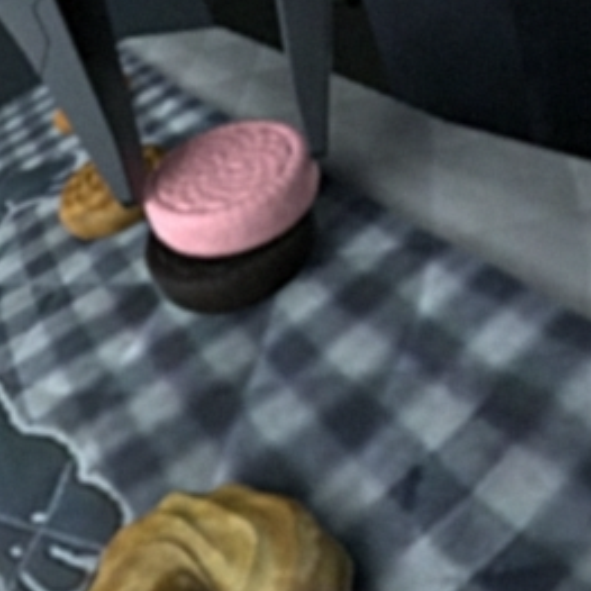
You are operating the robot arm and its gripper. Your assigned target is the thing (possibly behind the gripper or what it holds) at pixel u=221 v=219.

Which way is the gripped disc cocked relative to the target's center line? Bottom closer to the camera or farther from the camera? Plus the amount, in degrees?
0°
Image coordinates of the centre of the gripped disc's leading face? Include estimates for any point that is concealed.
(236, 199)
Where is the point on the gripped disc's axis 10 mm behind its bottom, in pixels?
(223, 164)
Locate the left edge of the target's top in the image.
(141, 257)
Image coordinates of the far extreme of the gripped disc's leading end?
(216, 162)
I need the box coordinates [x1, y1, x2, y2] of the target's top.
[141, 165, 305, 283]
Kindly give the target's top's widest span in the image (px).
174
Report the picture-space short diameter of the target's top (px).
100
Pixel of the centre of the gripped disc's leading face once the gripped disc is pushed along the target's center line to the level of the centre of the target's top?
(239, 206)
